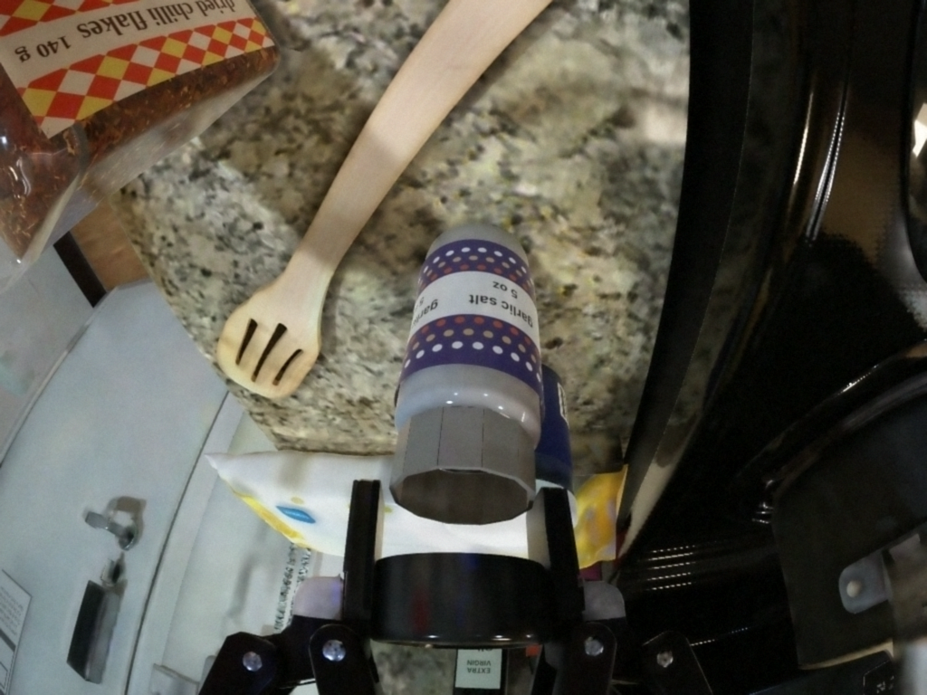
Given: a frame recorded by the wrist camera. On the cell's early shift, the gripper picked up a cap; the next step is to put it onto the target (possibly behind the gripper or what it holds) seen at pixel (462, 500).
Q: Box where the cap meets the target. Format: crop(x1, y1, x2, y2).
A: crop(270, 365, 600, 695)
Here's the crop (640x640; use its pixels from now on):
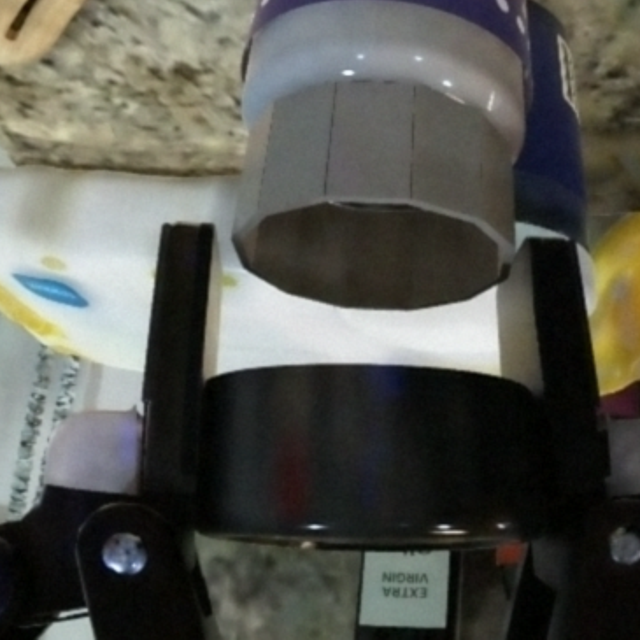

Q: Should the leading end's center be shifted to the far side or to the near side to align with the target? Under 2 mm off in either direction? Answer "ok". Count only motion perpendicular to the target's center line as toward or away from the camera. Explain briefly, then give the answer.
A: Leading end at (364, 397), target at (372, 262)
Gap along the axis ≈ 17.7 mm
Pushed straight on, it lands at (372, 281)
Its miss has a component of 18.8 px to the far side
Scale that way ≈ 2.72 px/mm
Offset = 18.8 / 2.72 = 6.9 mm
=> Near side

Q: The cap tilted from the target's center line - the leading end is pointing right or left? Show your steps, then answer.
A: Leading end at (364, 397)
20 mm back along its center line: (367, 539)
If it were straight, that would be at (355, 538)
The difference has a component of 12.9 px right
At about 7.9 px/mm, that's 12.9 / 7.9 = 1.6 mm
Its tail end leans asin(1.6 / 20) = 5° that way, so its leading end points left
=> Left

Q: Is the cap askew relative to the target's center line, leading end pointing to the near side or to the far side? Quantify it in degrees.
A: Near side, 1°
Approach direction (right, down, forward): [0.06, -0.71, 0.70]
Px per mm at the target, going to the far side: 2.9
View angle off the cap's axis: 77°
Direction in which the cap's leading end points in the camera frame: [-0.02, -0.73, 0.68]
